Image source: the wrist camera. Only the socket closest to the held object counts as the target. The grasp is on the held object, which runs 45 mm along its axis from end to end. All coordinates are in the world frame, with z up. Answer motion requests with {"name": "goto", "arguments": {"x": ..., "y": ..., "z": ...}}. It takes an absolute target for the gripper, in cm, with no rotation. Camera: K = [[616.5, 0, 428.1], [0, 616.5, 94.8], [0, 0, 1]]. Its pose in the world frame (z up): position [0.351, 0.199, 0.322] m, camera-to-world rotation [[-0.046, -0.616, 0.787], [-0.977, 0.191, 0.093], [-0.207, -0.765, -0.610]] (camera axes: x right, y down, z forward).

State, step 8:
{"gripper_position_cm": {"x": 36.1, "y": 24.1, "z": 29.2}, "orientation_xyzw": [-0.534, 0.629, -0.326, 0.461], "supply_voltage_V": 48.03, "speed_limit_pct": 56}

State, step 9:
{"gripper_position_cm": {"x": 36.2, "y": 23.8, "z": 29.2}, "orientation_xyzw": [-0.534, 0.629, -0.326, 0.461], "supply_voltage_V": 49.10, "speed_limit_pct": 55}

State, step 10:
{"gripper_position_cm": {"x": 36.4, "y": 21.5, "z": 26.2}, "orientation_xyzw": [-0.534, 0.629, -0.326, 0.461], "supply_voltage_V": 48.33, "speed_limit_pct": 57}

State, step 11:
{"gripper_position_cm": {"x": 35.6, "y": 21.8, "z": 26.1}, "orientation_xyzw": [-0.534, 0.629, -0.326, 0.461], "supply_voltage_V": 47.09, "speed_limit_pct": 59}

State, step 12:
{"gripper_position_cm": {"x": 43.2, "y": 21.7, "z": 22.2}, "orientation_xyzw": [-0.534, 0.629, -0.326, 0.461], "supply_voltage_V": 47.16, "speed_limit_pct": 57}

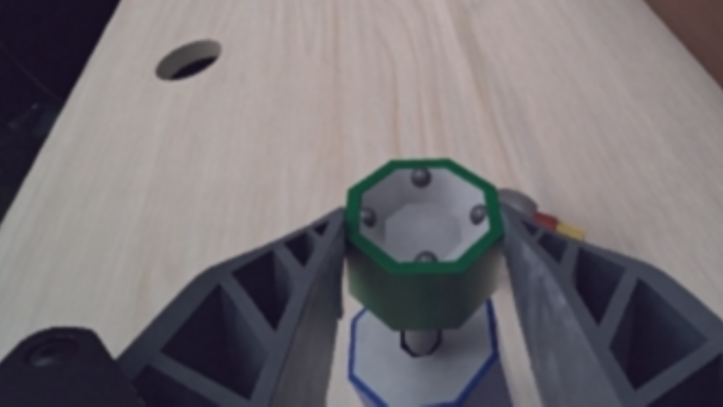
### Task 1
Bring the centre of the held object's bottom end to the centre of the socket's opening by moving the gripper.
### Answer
{"name": "goto", "arguments": {"x": 43.5, "y": 21.7, "z": 22.1}}
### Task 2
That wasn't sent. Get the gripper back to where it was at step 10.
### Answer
{"name": "goto", "arguments": {"x": 36.4, "y": 21.5, "z": 26.2}}
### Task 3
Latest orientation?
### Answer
[-0.534, 0.629, -0.326, 0.461]
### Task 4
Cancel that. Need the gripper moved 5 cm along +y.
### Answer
{"name": "goto", "arguments": {"x": 43.2, "y": 26.7, "z": 22.2}}
